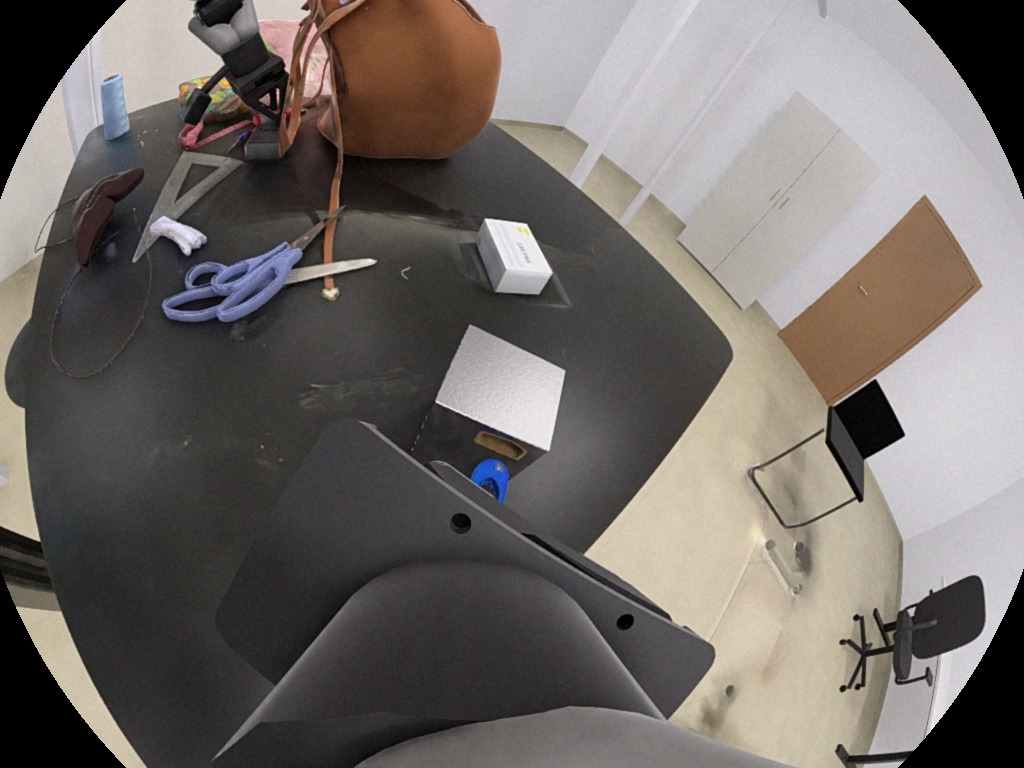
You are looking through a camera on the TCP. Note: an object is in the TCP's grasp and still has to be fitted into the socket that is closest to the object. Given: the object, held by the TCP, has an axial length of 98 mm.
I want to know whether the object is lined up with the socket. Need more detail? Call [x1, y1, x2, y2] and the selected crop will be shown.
[450, 400, 560, 510]
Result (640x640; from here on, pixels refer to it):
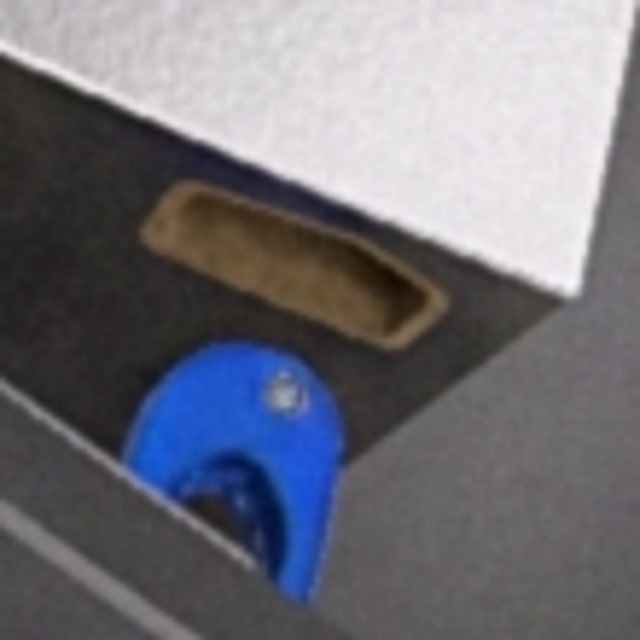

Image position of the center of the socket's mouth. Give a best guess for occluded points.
(298, 264)

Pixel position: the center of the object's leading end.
(265, 365)

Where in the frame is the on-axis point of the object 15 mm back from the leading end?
(220, 511)

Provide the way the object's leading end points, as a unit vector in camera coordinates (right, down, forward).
[0.23, -0.72, 0.66]

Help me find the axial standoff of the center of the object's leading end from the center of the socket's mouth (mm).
11 mm

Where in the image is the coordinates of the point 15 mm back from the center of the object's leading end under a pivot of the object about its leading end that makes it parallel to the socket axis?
(220, 516)

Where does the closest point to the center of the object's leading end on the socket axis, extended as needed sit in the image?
(268, 366)

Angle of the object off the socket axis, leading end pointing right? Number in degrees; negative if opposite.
1

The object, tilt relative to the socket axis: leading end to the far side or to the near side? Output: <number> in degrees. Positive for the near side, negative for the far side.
-4
